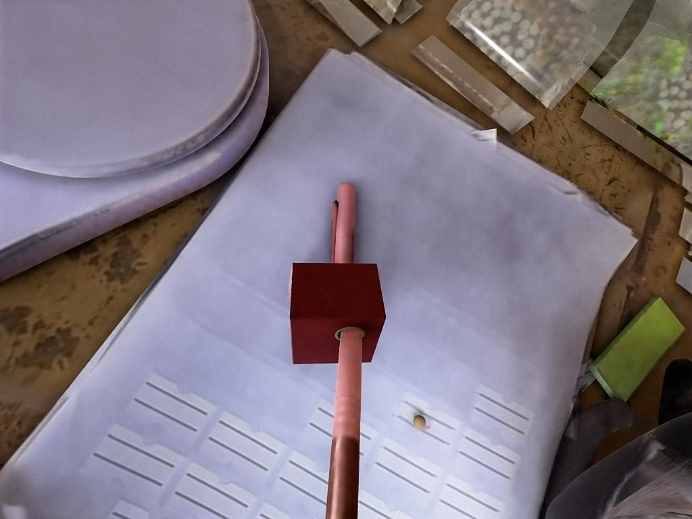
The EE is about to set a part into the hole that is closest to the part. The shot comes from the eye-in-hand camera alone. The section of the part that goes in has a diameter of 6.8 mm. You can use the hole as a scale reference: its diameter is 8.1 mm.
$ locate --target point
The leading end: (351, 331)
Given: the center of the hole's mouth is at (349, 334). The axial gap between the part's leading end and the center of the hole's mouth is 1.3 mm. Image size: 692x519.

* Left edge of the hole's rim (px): (337, 335)
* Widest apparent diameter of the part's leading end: 21 px
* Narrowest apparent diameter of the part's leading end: 12 px
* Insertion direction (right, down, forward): [-0.07, -0.74, 0.67]
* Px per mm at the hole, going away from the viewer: 1.5
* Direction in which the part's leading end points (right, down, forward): [0.06, -0.71, 0.71]
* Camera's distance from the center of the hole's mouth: 10.9 cm
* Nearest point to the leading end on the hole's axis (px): (350, 338)
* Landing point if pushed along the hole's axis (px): (351, 327)
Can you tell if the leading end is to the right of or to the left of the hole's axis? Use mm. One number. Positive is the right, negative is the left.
0.7
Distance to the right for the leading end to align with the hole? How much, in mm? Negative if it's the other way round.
-0.7
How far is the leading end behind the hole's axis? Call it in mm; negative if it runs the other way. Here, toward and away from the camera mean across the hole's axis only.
-4.4
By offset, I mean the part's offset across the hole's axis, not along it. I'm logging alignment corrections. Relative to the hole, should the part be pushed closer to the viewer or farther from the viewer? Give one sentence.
It should be pushed farther from the viewer.
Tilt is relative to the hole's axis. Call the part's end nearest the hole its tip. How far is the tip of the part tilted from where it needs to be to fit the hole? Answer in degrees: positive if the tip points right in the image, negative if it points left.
+7°
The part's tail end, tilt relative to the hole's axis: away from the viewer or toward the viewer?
Toward
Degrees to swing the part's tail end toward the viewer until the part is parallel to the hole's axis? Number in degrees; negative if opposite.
-3
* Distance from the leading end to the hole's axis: 4.4 mm
